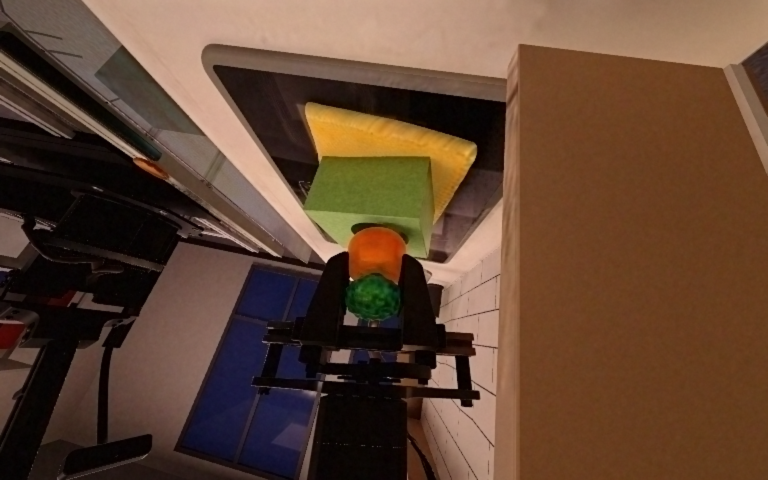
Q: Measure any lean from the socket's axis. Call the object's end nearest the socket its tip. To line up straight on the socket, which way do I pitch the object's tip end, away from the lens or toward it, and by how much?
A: Toward the lens, 21°
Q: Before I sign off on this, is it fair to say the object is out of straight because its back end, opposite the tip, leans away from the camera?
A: No
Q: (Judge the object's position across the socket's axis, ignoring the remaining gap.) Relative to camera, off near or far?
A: Near
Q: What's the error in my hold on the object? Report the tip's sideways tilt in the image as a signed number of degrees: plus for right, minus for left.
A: -7°
